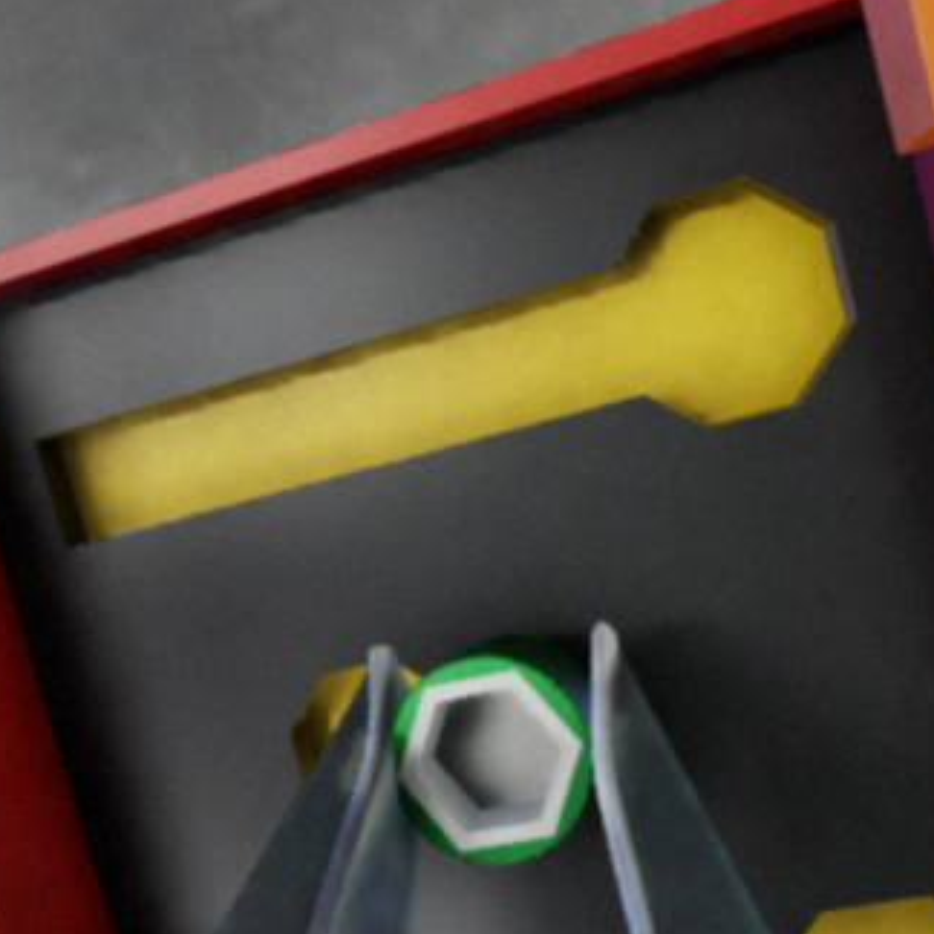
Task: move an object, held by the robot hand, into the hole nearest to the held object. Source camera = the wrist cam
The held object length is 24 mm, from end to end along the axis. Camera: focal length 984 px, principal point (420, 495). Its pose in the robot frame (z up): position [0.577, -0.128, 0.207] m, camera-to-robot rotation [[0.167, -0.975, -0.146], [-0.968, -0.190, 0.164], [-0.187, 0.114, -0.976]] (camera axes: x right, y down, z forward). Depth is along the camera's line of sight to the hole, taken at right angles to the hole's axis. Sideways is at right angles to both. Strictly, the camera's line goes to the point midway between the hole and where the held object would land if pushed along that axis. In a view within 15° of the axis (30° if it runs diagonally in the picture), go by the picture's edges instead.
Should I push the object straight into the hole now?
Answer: No. Tilt the object's back end 5° to the right and 7° further from the camera, pivoting on its leading end. Shift the object 15 mm to the left and 14 mm further from the camera. Then guide it straight in.
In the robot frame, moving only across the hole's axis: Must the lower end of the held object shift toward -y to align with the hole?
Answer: No
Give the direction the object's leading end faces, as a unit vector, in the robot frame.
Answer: [-0.14, -0.06, -0.99]
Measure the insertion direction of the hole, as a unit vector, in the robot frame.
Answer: [0.00, 0.00, -1.00]
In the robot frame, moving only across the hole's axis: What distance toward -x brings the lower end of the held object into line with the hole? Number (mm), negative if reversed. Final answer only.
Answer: 10
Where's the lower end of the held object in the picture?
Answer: (515, 719)
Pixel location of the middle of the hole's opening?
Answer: (379, 751)
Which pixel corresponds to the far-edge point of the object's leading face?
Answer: (479, 794)
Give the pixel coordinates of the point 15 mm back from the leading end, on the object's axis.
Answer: (499, 743)
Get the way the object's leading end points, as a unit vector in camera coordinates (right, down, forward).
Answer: [0.22, 0.04, 0.98]
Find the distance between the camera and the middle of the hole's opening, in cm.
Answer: 14.0 cm
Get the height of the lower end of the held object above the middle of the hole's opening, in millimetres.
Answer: 4
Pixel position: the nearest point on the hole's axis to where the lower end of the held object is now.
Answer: (373, 761)
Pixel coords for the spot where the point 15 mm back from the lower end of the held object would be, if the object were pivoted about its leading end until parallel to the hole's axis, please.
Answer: (503, 763)
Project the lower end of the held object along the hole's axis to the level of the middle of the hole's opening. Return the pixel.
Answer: (518, 710)
